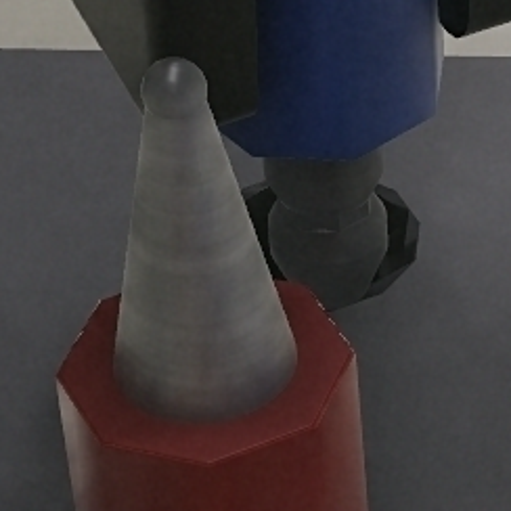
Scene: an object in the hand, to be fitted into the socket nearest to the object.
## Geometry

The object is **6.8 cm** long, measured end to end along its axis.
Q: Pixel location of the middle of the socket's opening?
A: [311, 240]
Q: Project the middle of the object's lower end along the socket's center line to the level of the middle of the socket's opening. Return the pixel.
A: [335, 322]
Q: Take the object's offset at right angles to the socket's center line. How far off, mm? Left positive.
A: -1.1 mm
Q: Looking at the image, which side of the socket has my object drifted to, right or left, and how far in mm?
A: Right, 1.1 mm
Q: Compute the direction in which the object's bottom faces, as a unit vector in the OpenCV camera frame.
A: [0.00, 0.73, 0.68]
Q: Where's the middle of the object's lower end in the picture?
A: [332, 287]
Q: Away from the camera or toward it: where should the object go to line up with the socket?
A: Away from it
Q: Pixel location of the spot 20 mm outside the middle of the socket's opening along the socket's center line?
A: [292, 15]
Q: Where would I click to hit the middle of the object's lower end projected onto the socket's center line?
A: [308, 205]
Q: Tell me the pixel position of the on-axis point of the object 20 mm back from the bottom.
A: [316, 58]
